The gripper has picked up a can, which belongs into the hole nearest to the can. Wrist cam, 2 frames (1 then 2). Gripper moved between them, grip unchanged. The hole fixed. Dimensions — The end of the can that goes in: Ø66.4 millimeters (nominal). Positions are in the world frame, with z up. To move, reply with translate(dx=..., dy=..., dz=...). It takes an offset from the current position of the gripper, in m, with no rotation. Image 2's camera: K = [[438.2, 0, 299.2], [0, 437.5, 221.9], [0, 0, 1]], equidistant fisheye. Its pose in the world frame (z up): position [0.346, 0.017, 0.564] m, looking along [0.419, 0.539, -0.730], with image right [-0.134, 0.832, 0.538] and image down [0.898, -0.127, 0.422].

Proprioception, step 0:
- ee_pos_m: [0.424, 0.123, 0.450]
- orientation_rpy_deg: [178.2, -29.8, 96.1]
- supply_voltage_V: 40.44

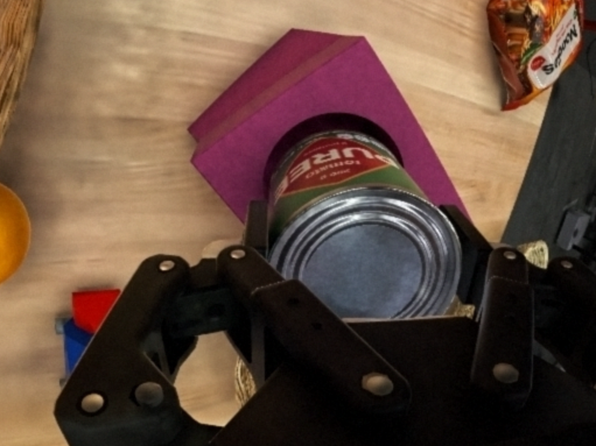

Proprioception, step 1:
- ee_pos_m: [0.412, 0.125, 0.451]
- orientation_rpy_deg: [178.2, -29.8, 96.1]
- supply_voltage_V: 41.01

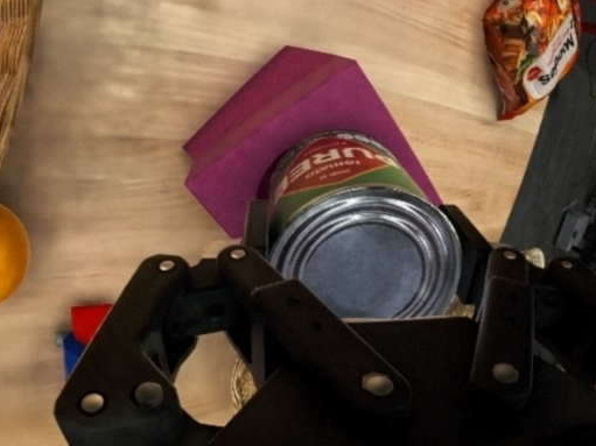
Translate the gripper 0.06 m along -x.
translate(dx=-0.060, dy=0.000, dz=0.000)
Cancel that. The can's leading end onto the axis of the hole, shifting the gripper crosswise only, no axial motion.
translate(dx=0.006, dy=-0.003, dz=-0.002)
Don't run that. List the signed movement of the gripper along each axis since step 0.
[-0.012, 0.002, 0.001]
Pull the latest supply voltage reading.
41.01 V
